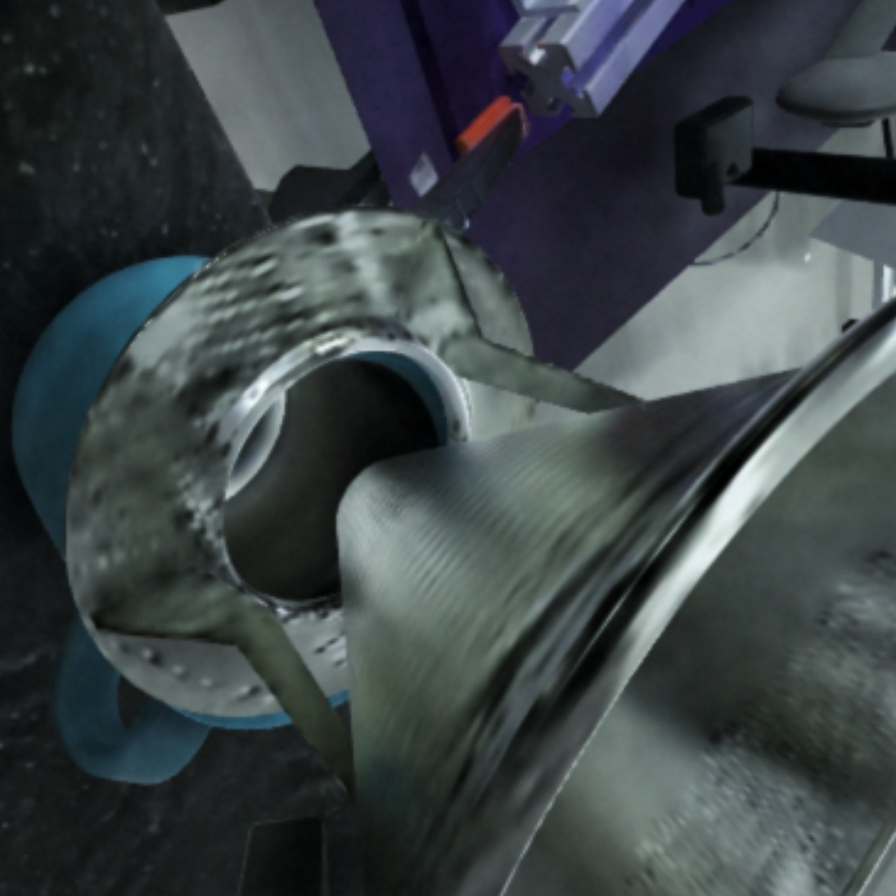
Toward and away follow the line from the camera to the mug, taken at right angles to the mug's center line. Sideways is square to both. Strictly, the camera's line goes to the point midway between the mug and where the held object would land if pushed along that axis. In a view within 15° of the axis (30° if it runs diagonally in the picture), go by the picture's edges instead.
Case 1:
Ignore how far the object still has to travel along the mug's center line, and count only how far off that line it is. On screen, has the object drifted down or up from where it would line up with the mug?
Up
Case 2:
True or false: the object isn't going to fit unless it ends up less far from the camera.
False
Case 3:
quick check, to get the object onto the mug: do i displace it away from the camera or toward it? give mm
away from the camera, 10.1 mm
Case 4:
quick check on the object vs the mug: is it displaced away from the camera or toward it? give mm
toward the camera, 10.1 mm
